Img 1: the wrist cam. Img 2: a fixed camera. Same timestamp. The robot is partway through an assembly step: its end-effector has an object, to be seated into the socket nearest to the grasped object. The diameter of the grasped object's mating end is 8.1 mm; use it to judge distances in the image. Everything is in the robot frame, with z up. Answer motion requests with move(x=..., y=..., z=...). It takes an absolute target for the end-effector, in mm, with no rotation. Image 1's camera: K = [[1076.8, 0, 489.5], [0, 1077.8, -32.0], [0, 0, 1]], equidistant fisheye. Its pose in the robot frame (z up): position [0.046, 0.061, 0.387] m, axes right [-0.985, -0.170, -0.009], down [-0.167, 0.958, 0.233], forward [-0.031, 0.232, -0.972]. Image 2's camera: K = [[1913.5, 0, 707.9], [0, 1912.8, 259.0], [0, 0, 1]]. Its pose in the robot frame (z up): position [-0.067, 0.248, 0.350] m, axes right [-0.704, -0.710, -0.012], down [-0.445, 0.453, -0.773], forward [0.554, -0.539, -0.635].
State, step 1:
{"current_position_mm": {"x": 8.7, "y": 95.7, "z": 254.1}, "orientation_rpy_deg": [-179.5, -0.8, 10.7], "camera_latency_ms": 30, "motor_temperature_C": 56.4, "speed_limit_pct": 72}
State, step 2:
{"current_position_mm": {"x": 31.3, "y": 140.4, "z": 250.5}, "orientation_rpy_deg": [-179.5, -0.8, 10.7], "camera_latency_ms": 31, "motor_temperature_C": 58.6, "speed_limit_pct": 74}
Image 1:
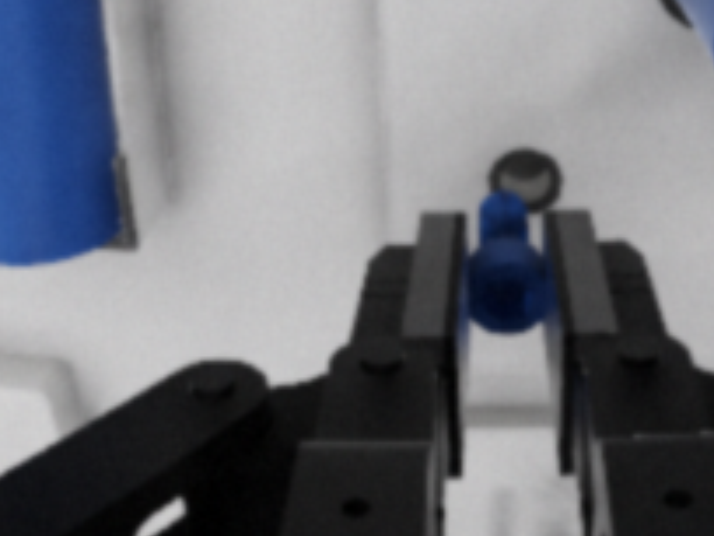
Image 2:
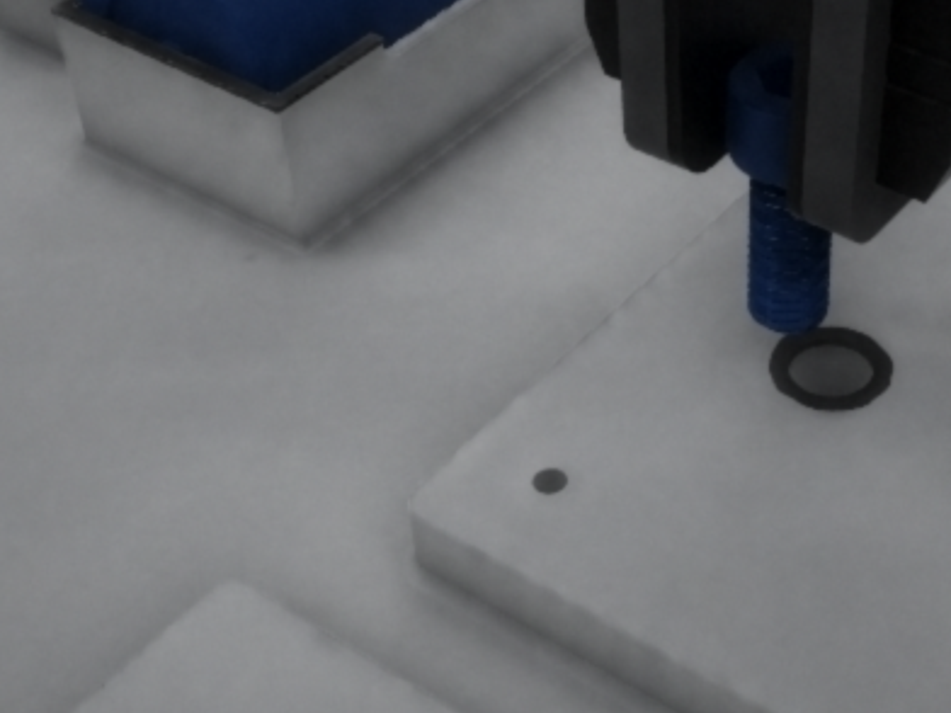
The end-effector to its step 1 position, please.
move(x=8.7, y=95.7, z=254.1)
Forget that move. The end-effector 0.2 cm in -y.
move(x=31.3, y=138.4, z=250.5)
